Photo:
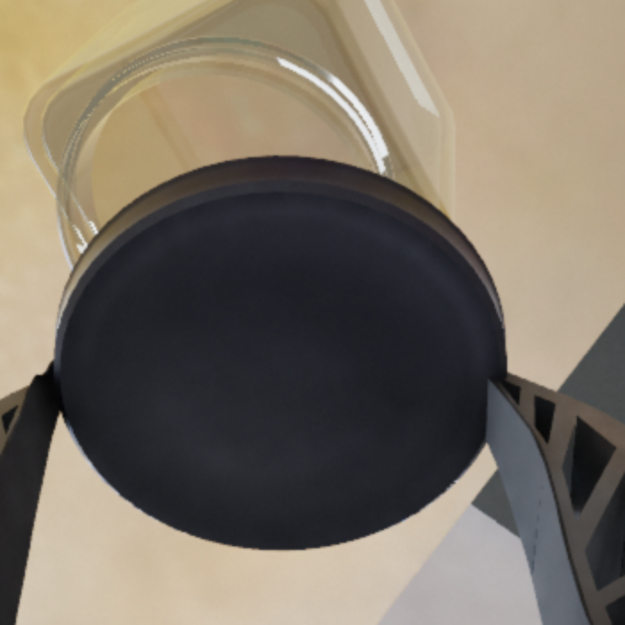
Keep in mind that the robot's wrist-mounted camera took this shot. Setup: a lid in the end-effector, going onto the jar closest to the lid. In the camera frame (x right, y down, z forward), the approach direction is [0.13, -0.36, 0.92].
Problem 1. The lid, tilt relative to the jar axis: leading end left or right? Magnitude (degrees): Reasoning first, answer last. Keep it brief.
Leading end at (280, 353)
10 mm back along its center line: (280, 390)
If it were straight, that would be at (271, 383)
The difference has a component of 10.2 px right
At about 6.39 px/mm, that's 10.2 / 6.39 = 1.6 mm
Its rear end leans asin(1.6 / 10) = 9° that way, so its leading end points left
Final answer: 9° left

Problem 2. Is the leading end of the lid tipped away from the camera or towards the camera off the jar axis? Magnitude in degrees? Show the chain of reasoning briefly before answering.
Leading end at (280, 353)
10 mm back along its center line: (280, 390)
If it were straight, that would be at (271, 383)
The difference has a component of 3.6 px away from the camera
At about 5.53 px/mm, that's 3.6 / 5.53 = 0.7 mm
Its rear end leans asin(0.7 / 10) = 4° that way, so its leading end points towards the camera
Final answer: 4° towards

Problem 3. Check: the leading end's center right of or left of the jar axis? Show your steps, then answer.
Leading end at (280, 353), jar at (216, 224)
Gap along the axis ≈ 38.4 mm
Pushed straight on, it lands at (306, 257)
Its miss has a component of 95.9 px right
Scale that way ≈ 5.2 px/mm
Offset = 95.9 / 5.2 = 18.4 mm
Final answer: Right
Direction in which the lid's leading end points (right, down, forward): [0.00, -0.47, 0.88]
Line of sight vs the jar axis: 25°
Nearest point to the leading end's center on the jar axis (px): (174, 314)
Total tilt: 10°
